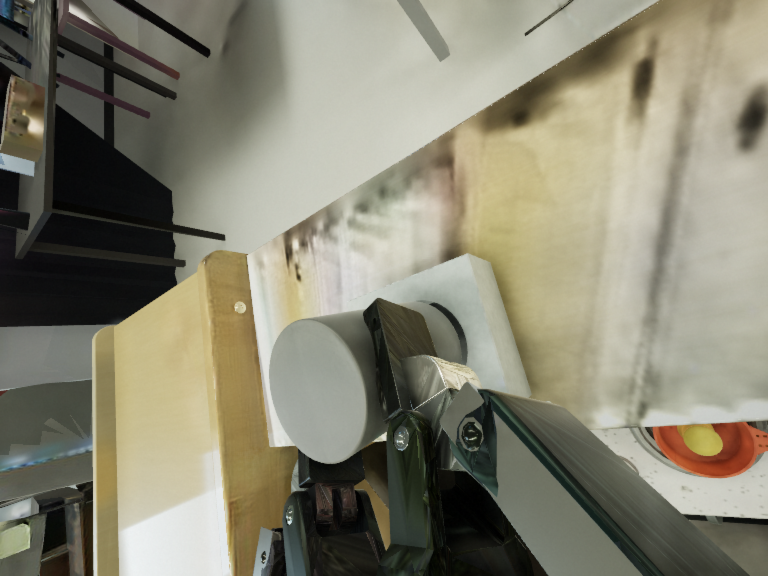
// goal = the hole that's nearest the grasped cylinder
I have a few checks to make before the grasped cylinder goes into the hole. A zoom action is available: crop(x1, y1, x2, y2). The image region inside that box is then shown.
crop(260, 200, 510, 450)
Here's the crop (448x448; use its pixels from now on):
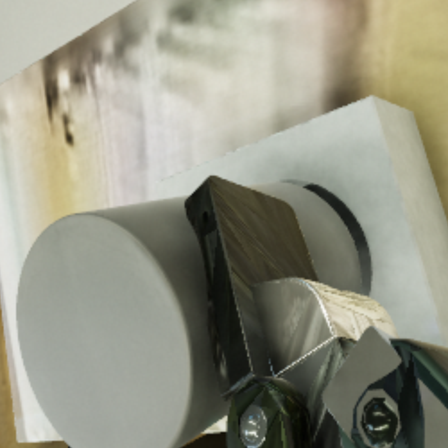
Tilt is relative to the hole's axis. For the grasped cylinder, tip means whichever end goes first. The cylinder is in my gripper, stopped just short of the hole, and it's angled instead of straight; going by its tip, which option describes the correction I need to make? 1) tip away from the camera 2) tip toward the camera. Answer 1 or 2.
1
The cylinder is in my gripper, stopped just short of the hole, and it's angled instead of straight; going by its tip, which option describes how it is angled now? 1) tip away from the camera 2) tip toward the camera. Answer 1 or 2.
2
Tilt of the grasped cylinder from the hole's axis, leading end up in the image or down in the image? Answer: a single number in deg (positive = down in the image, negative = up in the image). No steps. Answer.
-6
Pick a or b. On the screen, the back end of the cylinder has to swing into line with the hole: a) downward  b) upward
b
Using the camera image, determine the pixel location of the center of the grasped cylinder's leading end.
[281, 266]
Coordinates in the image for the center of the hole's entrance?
[289, 265]
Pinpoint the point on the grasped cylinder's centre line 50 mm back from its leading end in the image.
[139, 322]
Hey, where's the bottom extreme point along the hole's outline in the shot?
[306, 353]
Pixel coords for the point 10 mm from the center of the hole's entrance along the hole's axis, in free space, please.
[269, 268]
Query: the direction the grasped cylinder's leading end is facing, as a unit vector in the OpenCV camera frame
[0.59, -0.05, 0.80]
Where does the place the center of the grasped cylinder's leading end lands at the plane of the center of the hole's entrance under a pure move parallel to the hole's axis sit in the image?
[288, 265]
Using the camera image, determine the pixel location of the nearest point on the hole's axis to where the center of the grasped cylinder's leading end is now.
[282, 266]
